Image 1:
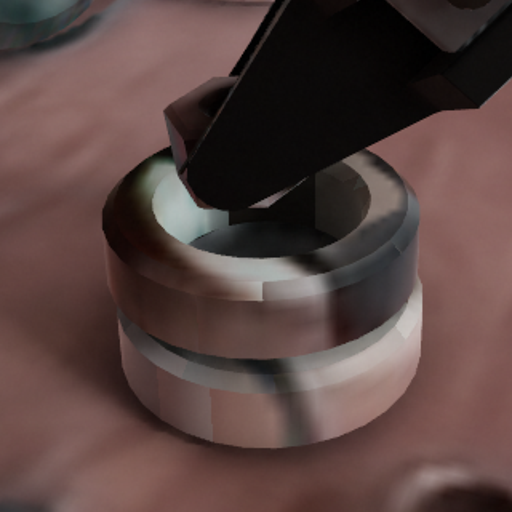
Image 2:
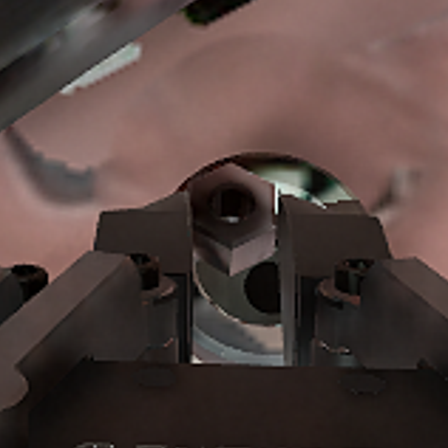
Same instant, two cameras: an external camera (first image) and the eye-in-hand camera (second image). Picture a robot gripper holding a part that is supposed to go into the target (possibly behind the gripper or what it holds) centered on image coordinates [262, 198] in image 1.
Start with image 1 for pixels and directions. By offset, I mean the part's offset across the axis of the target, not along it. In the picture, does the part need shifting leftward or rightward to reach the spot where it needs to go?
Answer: It needs shifting rightward.
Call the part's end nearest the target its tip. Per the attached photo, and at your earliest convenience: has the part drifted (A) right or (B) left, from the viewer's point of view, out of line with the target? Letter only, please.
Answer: B
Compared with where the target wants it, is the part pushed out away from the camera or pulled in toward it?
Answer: Pulled in
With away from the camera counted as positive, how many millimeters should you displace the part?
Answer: 6.1 mm
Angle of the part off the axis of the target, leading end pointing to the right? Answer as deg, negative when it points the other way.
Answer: 8
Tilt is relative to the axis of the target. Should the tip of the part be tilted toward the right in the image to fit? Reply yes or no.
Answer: no
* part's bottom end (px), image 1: (247, 179)
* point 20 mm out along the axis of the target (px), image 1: (258, 46)
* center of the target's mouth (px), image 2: (266, 252)
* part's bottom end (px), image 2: (229, 234)
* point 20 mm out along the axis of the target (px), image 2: (273, 204)
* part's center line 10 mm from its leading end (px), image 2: (231, 202)
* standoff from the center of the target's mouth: 6.4 mm
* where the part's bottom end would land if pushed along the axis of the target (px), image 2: (228, 249)
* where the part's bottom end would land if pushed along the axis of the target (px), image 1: (248, 226)
